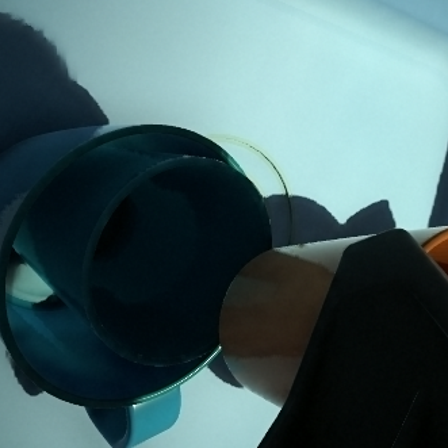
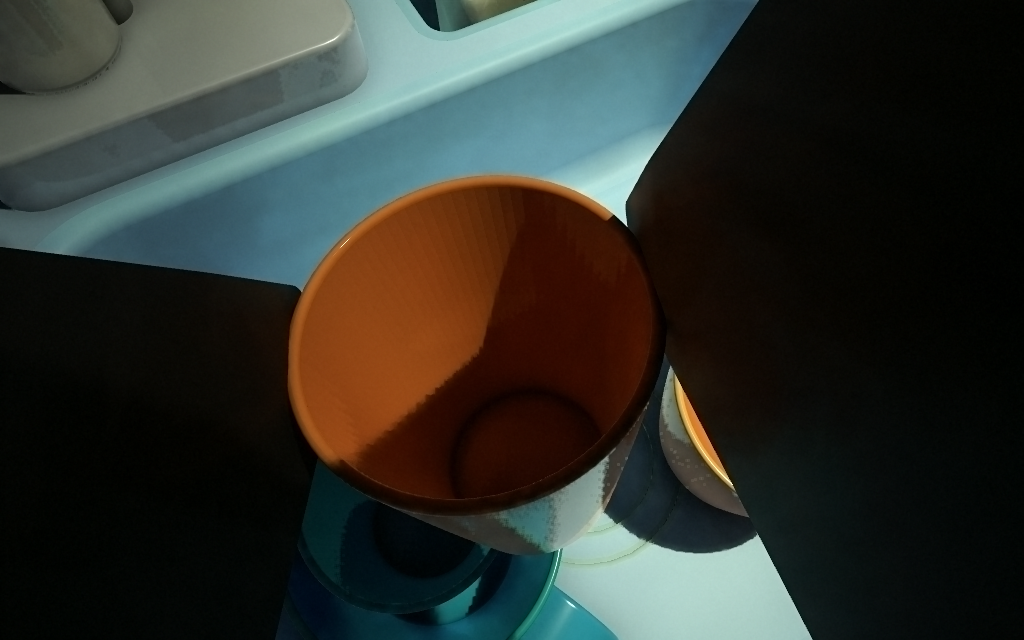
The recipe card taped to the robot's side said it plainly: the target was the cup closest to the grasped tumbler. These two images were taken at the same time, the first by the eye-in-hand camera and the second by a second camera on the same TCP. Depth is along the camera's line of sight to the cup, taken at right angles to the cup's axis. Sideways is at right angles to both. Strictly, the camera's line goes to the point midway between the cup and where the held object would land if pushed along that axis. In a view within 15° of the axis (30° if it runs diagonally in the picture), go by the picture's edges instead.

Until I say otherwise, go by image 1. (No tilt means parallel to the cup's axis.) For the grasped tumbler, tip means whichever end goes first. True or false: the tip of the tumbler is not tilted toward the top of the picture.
True

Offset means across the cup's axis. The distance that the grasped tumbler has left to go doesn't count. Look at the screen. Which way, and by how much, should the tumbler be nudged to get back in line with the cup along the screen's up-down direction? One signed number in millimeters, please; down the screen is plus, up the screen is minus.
-2.2 mm

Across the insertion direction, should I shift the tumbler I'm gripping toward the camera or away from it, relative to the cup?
I should shift it toward the camera.

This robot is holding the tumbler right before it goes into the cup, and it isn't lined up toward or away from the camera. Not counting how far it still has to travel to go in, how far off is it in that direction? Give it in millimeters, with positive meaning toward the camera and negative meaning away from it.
-23.0 mm

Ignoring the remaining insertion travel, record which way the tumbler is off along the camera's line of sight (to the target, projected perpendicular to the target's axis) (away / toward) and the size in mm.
Away, 23.0 mm

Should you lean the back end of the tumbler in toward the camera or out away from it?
away
